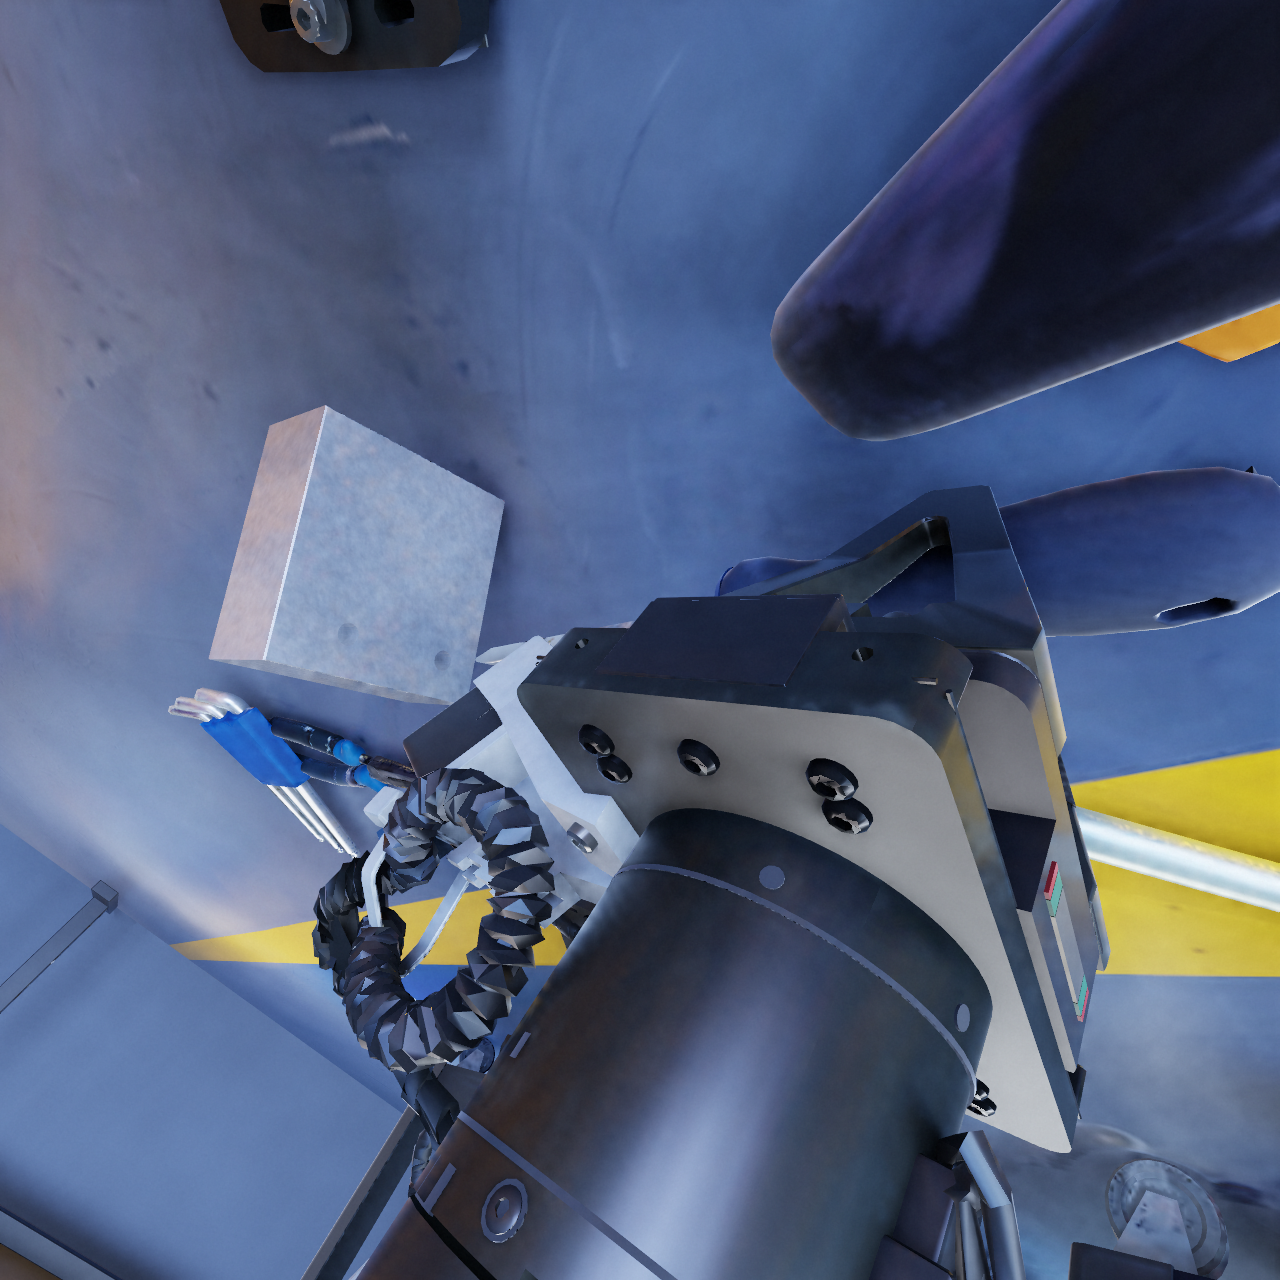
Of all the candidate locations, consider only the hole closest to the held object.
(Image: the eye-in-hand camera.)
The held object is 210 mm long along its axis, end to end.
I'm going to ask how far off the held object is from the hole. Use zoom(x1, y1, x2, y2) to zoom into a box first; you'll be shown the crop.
zoom(420, 610, 520, 710)
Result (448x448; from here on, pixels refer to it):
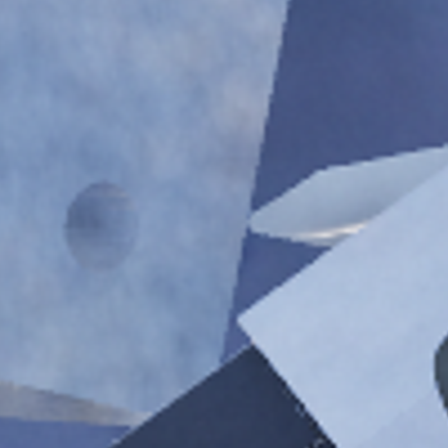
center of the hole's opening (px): (101, 227)
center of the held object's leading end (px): (255, 222)
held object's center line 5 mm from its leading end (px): (303, 215)
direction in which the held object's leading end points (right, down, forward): [-0.83, 0.12, 0.55]
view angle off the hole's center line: 38°
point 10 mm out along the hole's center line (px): (190, 228)
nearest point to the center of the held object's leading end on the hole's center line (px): (169, 228)
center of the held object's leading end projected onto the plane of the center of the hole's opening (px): (187, 221)
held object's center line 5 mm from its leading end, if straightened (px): (300, 223)
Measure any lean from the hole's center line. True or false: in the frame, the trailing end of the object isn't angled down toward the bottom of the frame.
True
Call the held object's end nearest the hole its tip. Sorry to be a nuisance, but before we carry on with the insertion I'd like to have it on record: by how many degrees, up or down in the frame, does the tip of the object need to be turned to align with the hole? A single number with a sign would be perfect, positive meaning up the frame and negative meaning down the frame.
+7°
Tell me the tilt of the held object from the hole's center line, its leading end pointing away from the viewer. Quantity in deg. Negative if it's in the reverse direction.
-3
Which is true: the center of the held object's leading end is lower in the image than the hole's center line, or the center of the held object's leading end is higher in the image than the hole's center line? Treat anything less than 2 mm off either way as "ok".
ok
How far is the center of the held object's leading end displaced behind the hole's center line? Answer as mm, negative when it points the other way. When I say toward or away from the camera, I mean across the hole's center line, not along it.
8.0
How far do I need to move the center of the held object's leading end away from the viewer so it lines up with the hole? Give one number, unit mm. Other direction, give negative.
-8.0
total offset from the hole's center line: 8.1 mm
